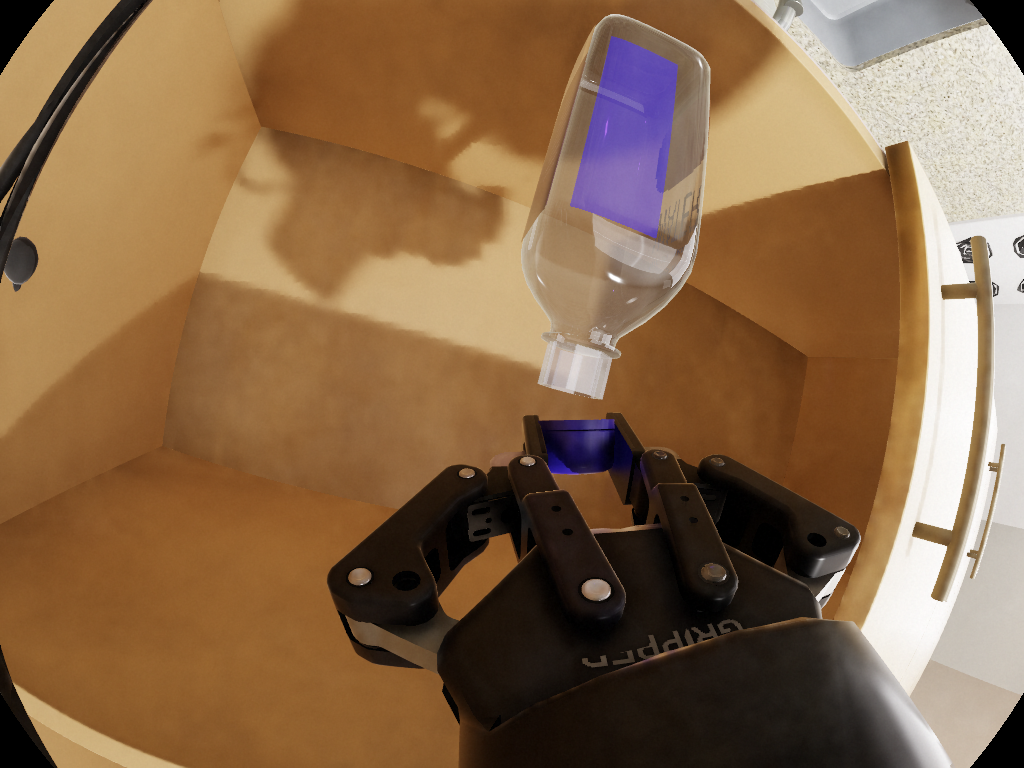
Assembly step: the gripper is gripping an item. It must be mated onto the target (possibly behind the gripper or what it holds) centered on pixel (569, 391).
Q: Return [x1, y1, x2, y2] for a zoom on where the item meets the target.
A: [510, 360, 650, 500]
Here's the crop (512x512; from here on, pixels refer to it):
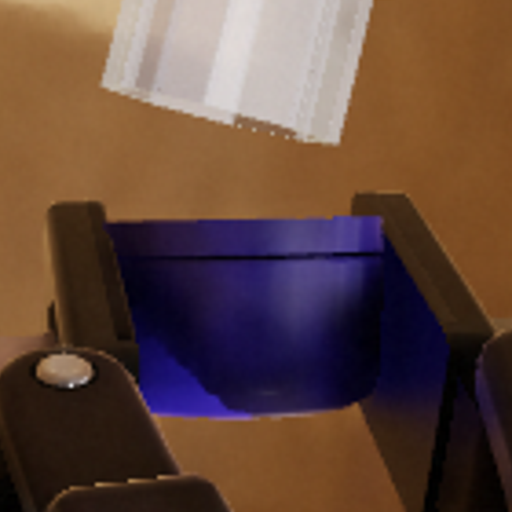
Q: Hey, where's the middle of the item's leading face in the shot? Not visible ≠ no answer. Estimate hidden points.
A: (239, 219)
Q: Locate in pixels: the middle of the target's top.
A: (218, 115)
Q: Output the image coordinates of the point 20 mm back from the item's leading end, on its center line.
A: (240, 404)
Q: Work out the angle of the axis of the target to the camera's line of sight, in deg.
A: 86.8°
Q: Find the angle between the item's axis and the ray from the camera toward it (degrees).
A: 89.8°
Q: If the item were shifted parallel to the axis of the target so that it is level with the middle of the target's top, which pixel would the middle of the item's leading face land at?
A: (262, 129)
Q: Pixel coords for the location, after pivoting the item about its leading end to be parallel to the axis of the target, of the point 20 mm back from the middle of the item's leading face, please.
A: (192, 398)
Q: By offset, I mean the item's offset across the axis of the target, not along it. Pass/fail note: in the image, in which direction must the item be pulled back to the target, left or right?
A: Left
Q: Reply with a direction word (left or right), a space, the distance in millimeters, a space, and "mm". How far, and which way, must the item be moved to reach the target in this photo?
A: left 5.0 mm
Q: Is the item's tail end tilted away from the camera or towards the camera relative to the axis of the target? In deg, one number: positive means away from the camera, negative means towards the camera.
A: -0.9
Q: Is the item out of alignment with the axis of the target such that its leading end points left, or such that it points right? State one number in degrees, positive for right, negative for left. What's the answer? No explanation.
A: -15.2
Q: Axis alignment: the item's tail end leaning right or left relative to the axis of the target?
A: right
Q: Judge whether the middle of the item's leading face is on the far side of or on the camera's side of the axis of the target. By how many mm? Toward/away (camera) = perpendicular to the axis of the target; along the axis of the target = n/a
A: Can't tell exactly from this view: somewhere between 13.0 mm to the camera's side and 14.0 mm to the far side. A closer look or another angle would help.
